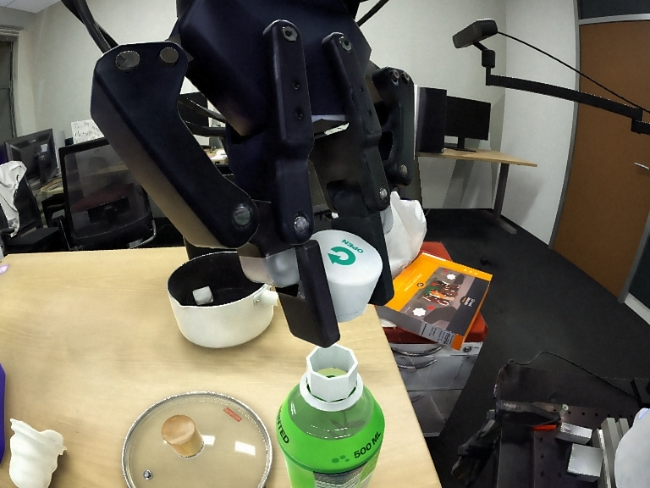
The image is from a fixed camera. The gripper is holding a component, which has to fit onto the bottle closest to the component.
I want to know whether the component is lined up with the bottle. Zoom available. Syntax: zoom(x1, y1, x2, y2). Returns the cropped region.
zoom(160, 230, 400, 470)
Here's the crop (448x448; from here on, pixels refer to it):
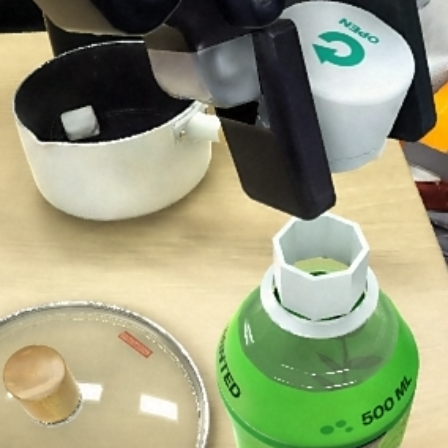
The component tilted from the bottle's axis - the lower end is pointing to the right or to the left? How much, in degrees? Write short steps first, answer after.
Lower end at (319, 118)
20 mm back along its center line: (342, 48)
If it were straight, that would be at (320, 33)
The difference has a component of 22.2 px to the right
At about 5.16 px/mm, that's 22.2 / 5.16 = 4.3 mm
Its top leans asin(4.3 / 20) = 12° that way, so its lower end points to the left
Answer: left, 12°
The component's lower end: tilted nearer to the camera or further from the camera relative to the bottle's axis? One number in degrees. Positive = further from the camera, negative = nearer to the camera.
12
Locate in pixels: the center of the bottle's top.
(320, 244)
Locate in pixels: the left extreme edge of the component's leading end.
(250, 106)
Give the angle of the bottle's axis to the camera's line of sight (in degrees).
43°
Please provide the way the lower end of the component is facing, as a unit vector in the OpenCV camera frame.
[-0.21, 0.77, 0.60]
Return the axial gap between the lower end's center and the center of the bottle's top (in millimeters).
39.1 mm
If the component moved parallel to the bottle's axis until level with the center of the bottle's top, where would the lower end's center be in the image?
(316, 243)
